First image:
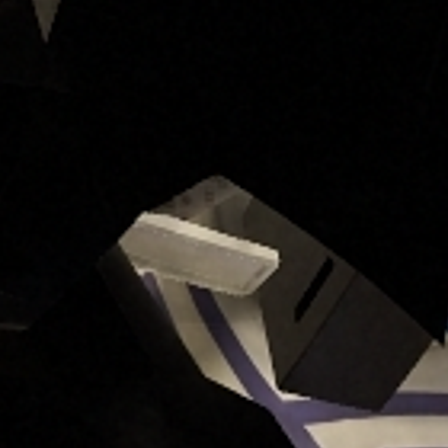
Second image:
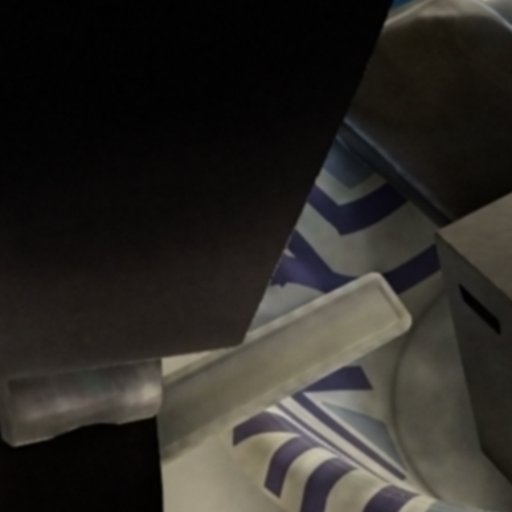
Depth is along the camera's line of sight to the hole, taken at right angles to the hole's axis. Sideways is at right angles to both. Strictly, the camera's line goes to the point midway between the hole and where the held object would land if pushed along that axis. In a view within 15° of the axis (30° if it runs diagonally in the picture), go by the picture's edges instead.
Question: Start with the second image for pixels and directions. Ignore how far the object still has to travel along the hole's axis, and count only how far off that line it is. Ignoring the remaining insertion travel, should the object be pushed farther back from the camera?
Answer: Yes.
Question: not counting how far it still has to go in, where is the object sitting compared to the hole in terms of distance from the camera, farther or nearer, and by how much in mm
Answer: nearer, 1 mm
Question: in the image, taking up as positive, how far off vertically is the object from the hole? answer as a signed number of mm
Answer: +7 mm
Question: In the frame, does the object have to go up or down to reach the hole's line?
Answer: It has to go down in the frame.
